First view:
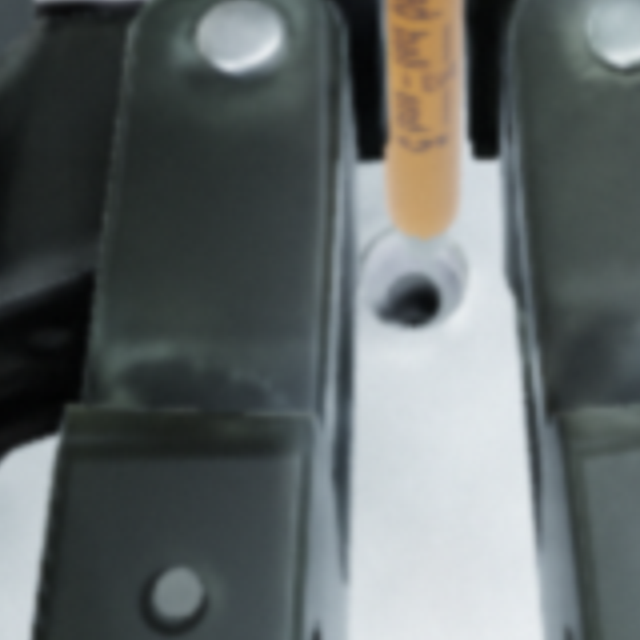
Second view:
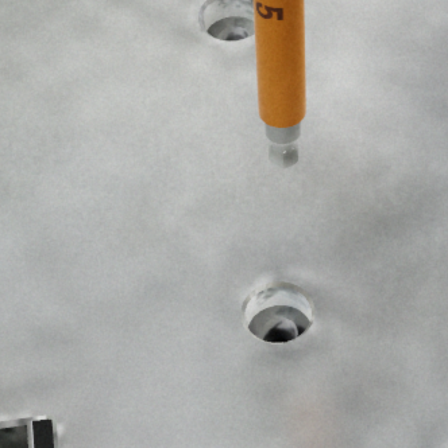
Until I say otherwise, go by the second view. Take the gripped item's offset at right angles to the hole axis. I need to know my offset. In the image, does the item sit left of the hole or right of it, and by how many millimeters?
Right of it, 3.2 mm
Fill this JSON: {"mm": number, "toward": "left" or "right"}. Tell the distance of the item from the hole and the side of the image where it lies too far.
{"mm": 3.2, "toward": "right"}
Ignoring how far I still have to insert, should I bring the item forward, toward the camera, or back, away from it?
I should bring it forward.
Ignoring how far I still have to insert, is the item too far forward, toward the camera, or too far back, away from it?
It's too far back.
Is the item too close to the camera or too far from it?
Too far
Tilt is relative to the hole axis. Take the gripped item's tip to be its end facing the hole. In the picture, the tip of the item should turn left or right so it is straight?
right
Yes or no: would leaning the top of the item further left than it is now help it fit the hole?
yes
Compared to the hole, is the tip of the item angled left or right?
Left.
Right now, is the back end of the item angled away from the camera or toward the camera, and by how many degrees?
Away from the camera, 5 degrees
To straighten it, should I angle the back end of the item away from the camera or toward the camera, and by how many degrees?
Toward the camera, 5 degrees
